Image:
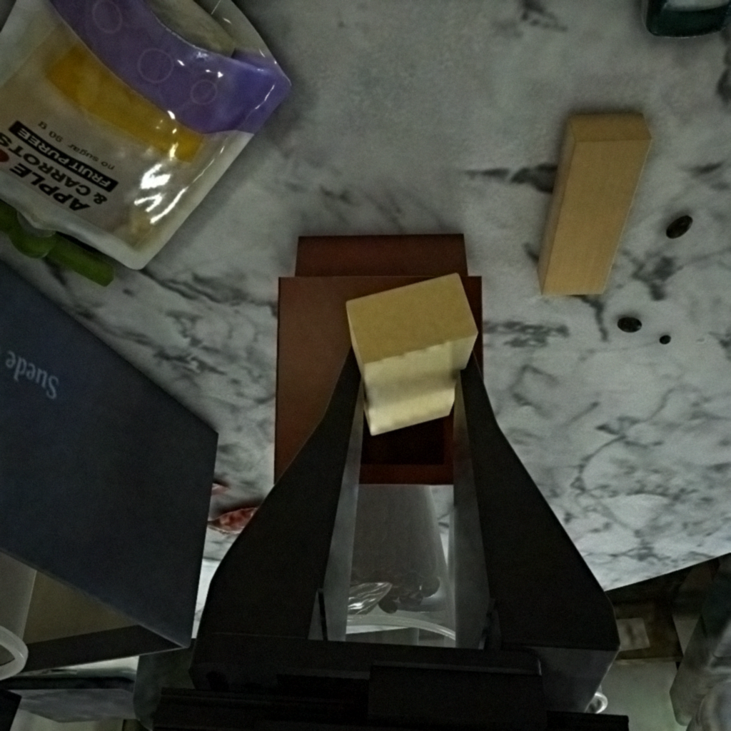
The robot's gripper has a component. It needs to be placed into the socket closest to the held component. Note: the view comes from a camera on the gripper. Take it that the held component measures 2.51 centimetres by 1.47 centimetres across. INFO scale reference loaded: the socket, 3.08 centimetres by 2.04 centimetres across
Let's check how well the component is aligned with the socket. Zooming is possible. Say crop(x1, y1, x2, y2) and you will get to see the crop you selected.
crop(310, 260, 550, 500)
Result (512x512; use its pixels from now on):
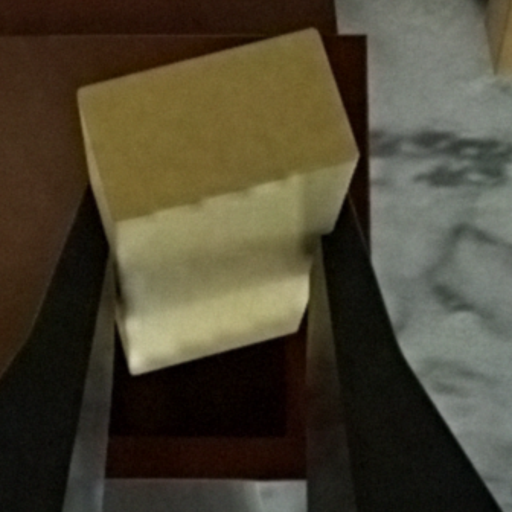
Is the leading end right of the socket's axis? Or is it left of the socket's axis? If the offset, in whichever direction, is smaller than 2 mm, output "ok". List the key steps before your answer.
Leading end at (201, 306), socket at (194, 367)
Gap along the axis ≈ 5.3 mm
Pushed straight in, it lands at (200, 310)
Its miss has a component of 6.3 px right
Scale that way ≈ 6.74 px/mm
Offset = 6.3 / 6.74 = 0.9 mm
Final answer: ok
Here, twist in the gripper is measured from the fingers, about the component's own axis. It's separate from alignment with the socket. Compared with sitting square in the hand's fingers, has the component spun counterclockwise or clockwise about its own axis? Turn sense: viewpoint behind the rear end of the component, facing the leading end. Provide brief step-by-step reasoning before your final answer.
Across its leading end, its midline runs from (118, 329) to (284, 284)
Square in the fingers, that would run from (115, 303) to (287, 310)
So it's rolled about 18° counterclockwise
Final answer: Counterclockwise
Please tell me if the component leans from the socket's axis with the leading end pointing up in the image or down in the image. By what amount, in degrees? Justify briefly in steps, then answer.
Leading end at (201, 306)
50 mm back along its center line: (210, 199)
If it were straight, that would be at (208, 266)
The difference has a component of 67.7 px up in the image
At about 8.76 px/mm, that's 67.7 / 8.76 = 7.7 mm
Its rear end leans asin(7.7 / 50) = 9° that way, so its leading end points down in the image
Final answer: 9° down
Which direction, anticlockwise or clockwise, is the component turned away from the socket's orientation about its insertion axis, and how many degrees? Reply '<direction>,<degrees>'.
anticlockwise,15
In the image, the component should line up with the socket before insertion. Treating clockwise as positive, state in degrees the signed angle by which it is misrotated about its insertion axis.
-15°
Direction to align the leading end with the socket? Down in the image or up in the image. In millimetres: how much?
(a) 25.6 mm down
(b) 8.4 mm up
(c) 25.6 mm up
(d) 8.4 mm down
d
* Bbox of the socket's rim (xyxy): [90, 298, 300, 437]
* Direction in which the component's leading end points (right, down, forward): [0.03, 0.30, 0.95]
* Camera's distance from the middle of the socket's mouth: 22.4 cm
